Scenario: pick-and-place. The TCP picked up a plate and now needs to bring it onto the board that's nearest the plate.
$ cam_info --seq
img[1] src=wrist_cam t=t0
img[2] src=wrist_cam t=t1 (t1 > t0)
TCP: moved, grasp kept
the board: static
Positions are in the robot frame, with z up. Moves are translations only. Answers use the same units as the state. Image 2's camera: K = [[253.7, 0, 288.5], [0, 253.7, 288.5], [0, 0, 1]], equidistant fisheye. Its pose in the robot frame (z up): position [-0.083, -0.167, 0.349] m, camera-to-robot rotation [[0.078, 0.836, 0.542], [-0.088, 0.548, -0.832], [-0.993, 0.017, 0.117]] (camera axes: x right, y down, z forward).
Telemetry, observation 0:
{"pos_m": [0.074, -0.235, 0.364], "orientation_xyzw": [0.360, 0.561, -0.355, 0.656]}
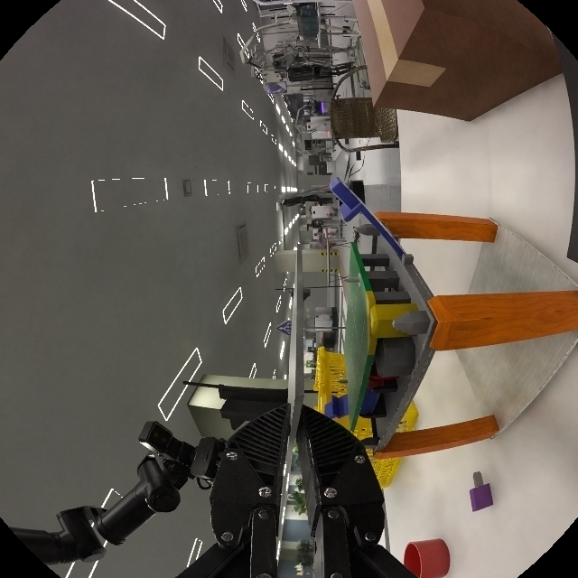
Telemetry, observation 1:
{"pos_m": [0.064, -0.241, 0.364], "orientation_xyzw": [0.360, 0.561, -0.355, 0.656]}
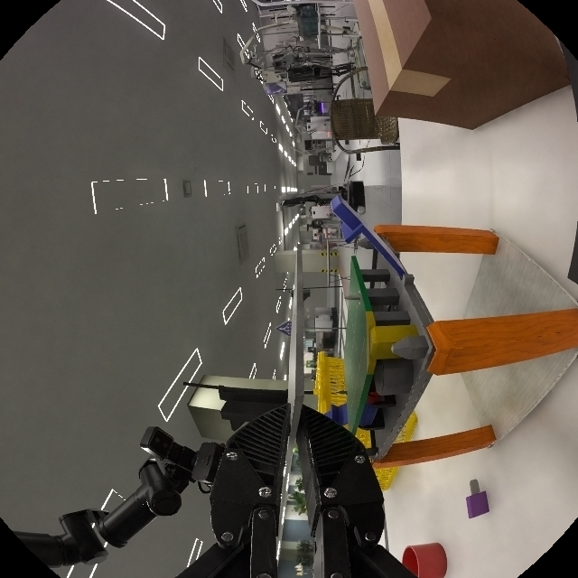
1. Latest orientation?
[0.360, 0.561, -0.355, 0.656]

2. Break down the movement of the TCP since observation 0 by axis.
[-0.010, -0.006, 0.000]
